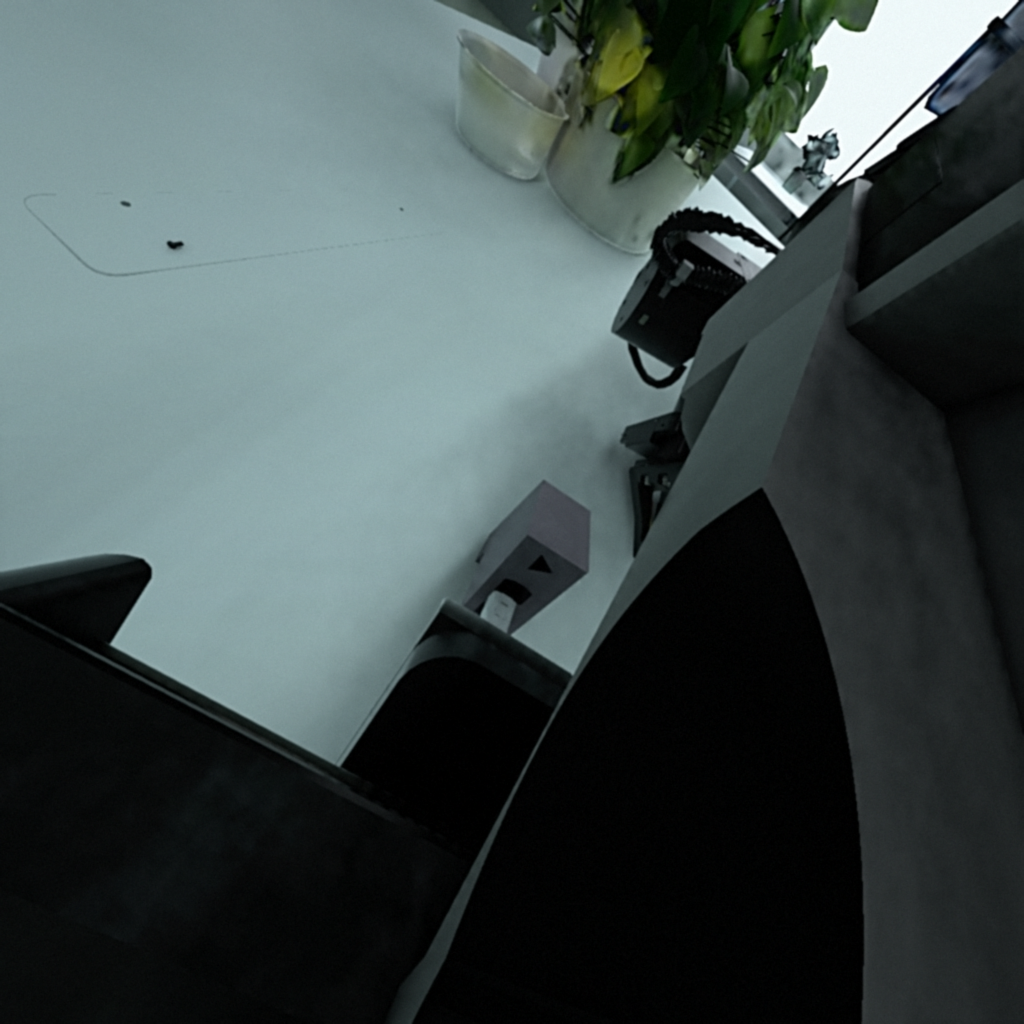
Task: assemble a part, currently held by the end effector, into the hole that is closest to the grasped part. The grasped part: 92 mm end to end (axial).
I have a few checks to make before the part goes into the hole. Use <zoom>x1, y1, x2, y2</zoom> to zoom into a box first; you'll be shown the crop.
<zoom>440, 540, 540, 640</zoom>
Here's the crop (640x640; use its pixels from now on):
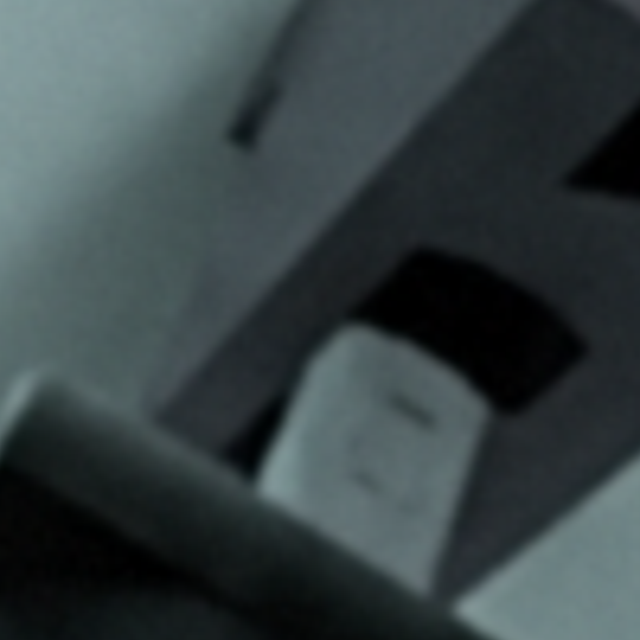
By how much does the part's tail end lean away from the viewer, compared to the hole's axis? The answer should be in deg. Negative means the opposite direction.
4
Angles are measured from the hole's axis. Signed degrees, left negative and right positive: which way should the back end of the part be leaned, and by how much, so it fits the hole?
+3°
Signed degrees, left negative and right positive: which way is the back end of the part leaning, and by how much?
-3°
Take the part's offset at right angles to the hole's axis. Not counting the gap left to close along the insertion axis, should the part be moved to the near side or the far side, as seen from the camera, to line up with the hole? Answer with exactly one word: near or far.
near
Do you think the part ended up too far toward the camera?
No
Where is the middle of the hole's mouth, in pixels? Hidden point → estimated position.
(472, 330)
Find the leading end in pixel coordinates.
(402, 385)
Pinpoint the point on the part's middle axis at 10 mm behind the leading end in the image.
(351, 516)
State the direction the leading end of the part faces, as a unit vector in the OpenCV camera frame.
[0.29, -0.58, 0.76]
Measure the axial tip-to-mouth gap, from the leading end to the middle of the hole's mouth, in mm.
3.6 mm
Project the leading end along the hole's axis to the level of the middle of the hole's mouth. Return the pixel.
(415, 342)
